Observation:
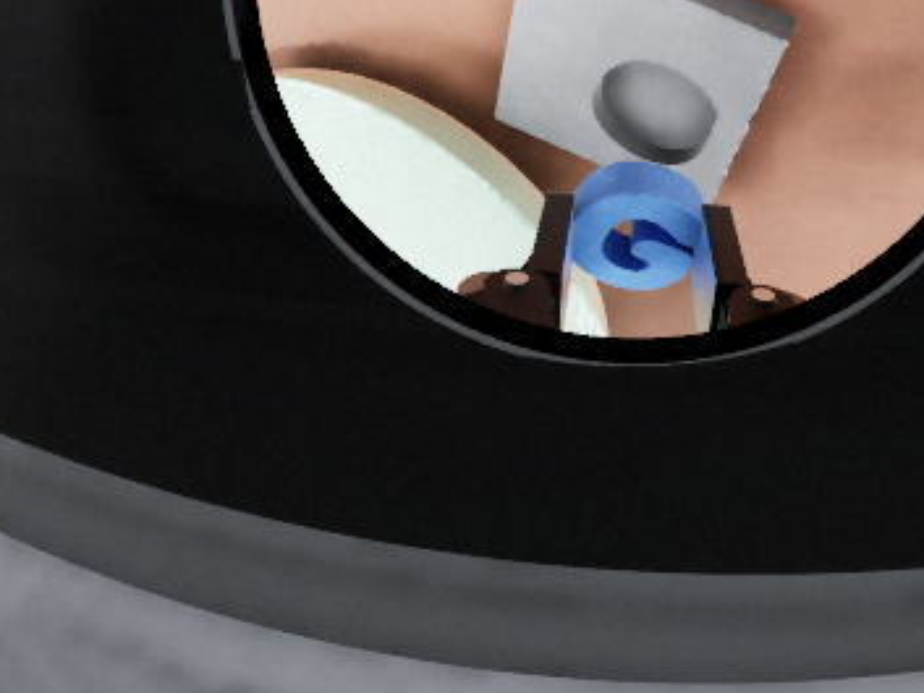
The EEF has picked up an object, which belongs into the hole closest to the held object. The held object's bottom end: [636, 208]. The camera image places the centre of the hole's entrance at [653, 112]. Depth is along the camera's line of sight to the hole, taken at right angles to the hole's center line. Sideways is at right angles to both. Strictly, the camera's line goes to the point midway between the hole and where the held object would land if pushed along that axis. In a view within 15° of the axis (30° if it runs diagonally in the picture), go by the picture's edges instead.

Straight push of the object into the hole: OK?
No. Swing the object's back end 16 degrees left and 9 degrees farther from the camera, pivoting on its leading end. Move the object 7.4 mm left. Then slide it straight in.
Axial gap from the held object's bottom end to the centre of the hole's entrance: 34.7 mm
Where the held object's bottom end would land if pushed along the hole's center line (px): [677, 124]
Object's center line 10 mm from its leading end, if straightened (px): [622, 237]
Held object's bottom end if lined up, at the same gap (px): [608, 195]
